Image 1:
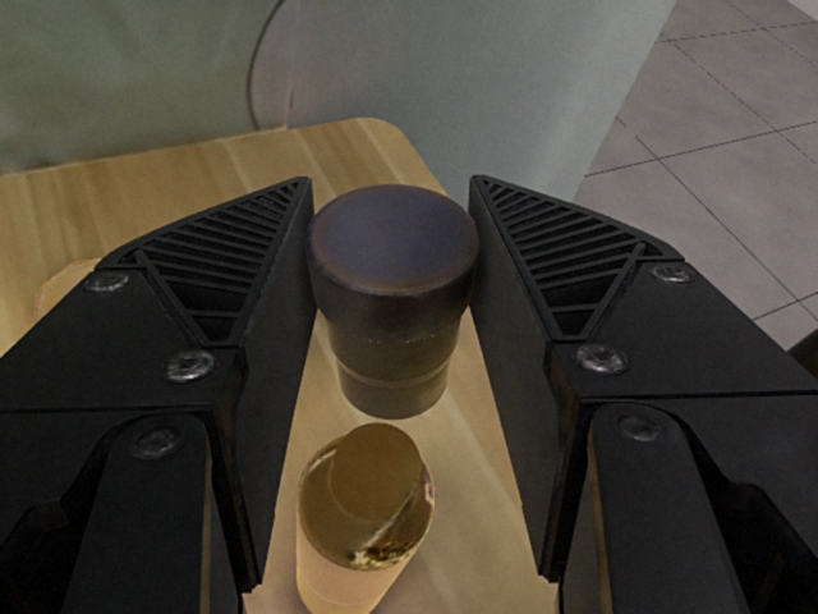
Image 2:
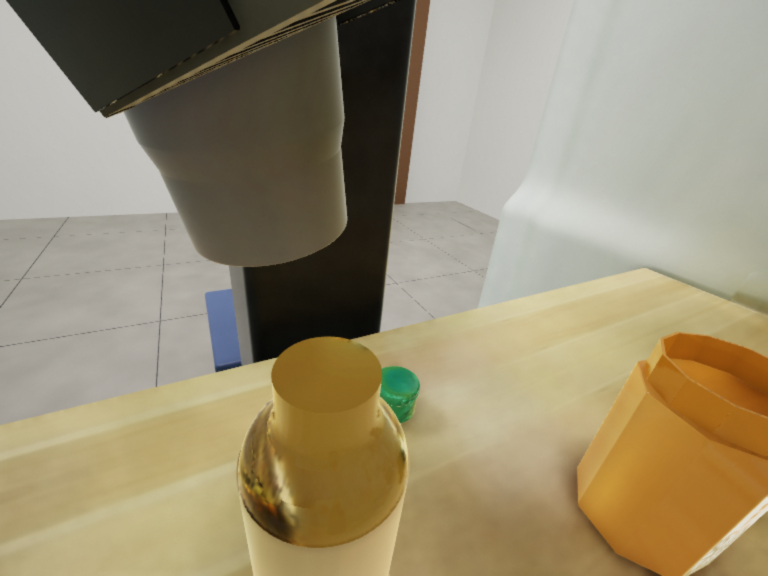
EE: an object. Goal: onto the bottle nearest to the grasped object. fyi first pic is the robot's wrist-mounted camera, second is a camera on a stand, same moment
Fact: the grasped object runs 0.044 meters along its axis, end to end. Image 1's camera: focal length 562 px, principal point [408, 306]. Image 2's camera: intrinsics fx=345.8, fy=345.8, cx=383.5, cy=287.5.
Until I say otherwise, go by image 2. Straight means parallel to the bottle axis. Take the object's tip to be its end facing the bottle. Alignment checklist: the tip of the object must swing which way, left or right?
left
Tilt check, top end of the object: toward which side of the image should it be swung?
Right
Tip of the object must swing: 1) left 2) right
1
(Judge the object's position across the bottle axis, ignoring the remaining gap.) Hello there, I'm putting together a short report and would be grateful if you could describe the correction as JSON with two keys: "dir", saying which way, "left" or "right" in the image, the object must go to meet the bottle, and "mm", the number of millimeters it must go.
{"dir": "right", "mm": 10}
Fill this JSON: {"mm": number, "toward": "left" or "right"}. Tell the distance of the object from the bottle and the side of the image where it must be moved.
{"mm": 10, "toward": "right"}
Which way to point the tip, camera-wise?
Toward the camera.
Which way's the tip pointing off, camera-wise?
Away from the camera.
